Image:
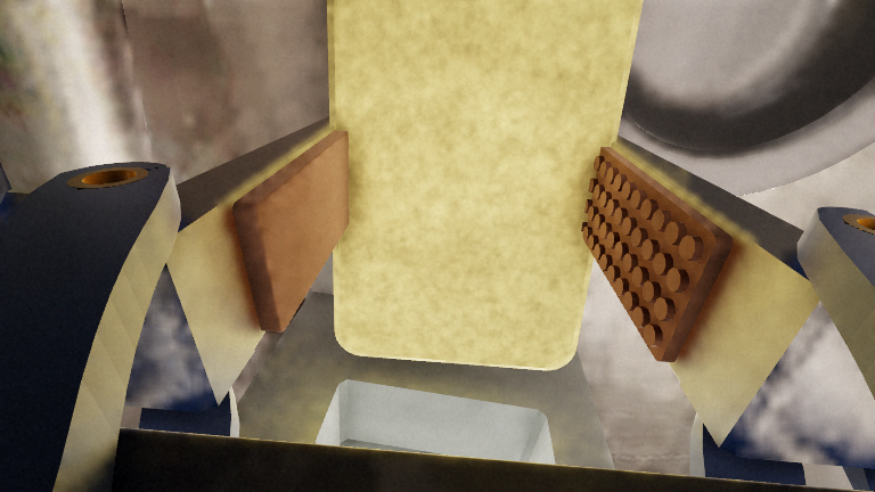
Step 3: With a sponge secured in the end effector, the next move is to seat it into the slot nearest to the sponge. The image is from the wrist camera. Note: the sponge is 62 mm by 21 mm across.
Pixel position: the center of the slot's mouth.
(439, 428)
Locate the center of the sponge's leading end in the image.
(452, 345)
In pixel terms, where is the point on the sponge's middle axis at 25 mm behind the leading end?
(459, 262)
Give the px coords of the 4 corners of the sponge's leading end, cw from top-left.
(361, 321), (545, 334), (563, 375), (343, 358)
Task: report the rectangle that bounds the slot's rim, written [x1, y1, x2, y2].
[312, 378, 560, 490]
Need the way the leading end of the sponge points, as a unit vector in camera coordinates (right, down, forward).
[-0.06, 0.96, 0.29]
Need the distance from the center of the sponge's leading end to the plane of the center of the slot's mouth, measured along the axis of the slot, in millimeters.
20.5
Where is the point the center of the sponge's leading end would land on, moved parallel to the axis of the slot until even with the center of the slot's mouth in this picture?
(443, 394)
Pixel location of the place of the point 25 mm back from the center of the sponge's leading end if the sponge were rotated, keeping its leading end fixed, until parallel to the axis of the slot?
(466, 272)
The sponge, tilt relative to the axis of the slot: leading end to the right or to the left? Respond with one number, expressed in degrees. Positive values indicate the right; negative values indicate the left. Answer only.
5
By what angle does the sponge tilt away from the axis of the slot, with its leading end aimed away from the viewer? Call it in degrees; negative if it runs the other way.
-12
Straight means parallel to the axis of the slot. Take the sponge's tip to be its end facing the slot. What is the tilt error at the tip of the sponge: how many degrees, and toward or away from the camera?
12° toward the camera
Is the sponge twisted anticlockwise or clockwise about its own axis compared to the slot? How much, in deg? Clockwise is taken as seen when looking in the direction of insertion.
2° anticlockwise
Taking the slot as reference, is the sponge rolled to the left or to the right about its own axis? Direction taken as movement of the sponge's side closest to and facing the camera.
right
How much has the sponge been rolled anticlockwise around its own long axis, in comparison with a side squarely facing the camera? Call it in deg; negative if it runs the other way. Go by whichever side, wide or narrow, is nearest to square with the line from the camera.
2
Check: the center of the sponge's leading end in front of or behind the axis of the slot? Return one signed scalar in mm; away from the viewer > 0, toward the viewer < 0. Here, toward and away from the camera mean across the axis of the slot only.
11.8
